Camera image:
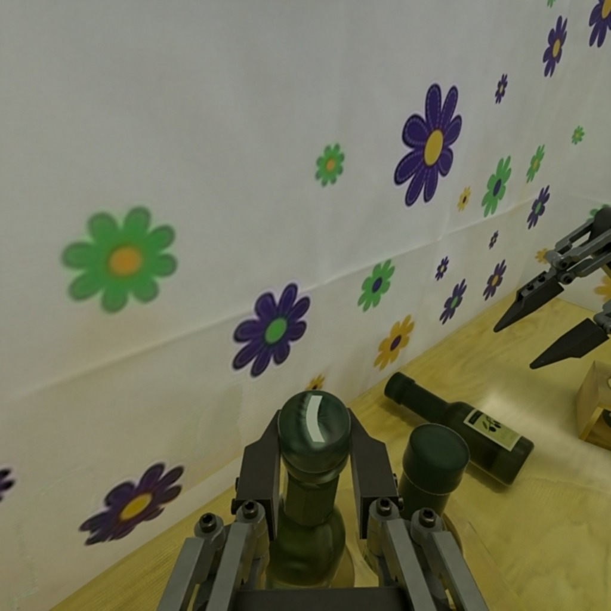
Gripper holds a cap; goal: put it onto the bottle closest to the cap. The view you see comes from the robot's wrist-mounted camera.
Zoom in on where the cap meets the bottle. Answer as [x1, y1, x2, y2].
[240, 360, 400, 520]
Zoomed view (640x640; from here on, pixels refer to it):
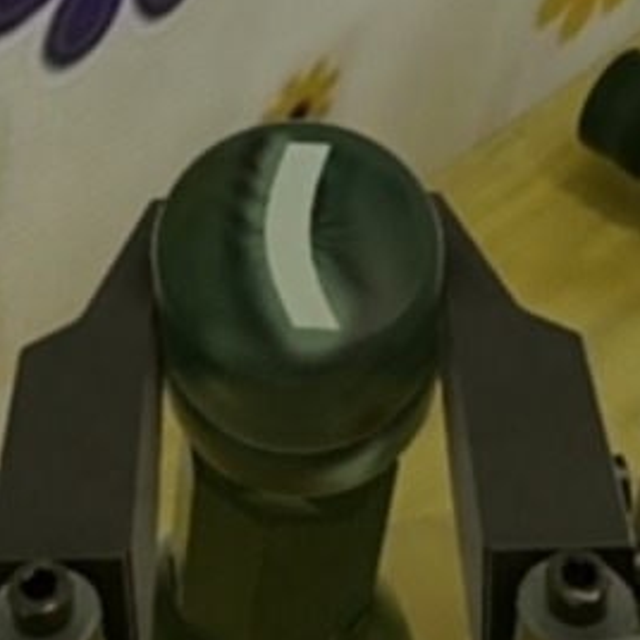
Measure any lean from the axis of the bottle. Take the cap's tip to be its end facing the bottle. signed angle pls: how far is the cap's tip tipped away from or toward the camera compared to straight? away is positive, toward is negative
+13°
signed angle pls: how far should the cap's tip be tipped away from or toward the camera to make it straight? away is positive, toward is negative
-13°
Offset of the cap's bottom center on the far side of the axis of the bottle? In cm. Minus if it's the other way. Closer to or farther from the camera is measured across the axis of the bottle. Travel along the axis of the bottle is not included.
-0.03
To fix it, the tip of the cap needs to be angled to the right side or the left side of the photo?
It needs to be angled to the left side.
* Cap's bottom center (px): (301, 369)
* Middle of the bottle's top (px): (290, 433)
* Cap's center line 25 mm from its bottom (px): (297, 251)
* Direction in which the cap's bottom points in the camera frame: [0.03, 0.74, 0.67]
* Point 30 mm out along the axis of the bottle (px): (316, 252)
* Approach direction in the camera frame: [-0.09, 0.86, 0.50]
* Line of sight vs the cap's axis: 28°
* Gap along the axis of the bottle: 1.15 cm
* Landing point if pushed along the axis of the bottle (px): (291, 435)
